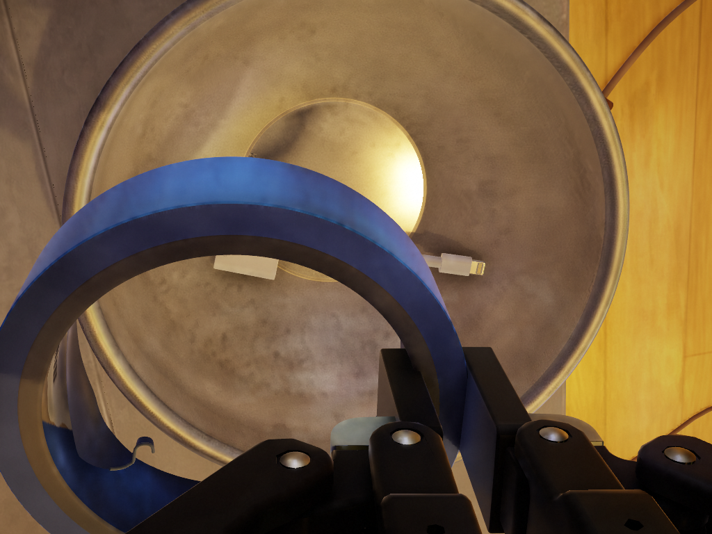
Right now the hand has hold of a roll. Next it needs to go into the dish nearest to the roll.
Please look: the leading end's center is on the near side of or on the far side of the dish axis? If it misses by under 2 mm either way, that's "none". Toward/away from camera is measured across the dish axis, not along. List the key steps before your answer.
Leading end at (238, 357), dish at (357, 255)
Gap along the axis ≈ 94.1 mm
Pushed straight in, it lands at (238, 224)
Its miss has a component of 53.8 px to the near side
Scale that way ≈ 2.75 px/mm
Offset = 53.8 / 2.75 = 19.6 mm
Answer: near side
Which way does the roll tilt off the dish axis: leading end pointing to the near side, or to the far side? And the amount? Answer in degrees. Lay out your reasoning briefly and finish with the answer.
If it were straight, the roll would be seen about 28° from end-on
It's seen about 34° from end-on
Its tail end leans 34 - 28 = 6° to the far side, so its leading end points to the near side
Answer: near side, 6°
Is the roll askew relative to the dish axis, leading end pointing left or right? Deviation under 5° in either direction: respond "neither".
neither
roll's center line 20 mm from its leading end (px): (237, 411)
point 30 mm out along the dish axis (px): (370, 289)
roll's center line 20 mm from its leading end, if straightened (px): (238, 403)
